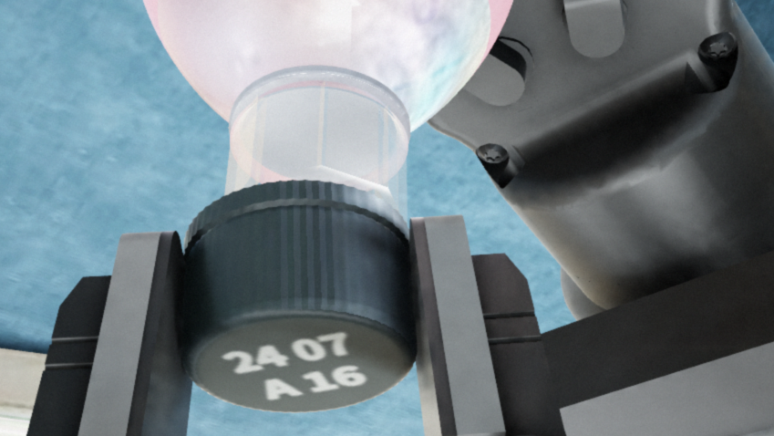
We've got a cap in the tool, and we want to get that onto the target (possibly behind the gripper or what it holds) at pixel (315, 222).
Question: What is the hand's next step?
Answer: Tilt the cap's back end 4° left, pivoting on its leading end. Shift the cap 2.2 mm right. Then guide it straight on.
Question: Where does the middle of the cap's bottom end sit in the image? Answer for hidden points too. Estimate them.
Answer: (298, 245)
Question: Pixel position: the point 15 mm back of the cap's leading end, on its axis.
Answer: (300, 342)
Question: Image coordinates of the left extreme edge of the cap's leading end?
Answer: (183, 245)
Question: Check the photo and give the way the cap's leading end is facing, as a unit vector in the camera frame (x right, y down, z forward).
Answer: [-0.06, -0.82, 0.57]
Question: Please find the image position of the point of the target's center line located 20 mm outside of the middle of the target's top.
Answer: (309, 349)
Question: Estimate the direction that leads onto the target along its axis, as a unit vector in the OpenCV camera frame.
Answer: [0.00, -0.81, 0.59]
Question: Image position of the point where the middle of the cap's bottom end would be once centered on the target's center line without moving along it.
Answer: (314, 246)
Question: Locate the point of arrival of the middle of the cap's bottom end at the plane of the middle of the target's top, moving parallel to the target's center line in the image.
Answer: (299, 221)
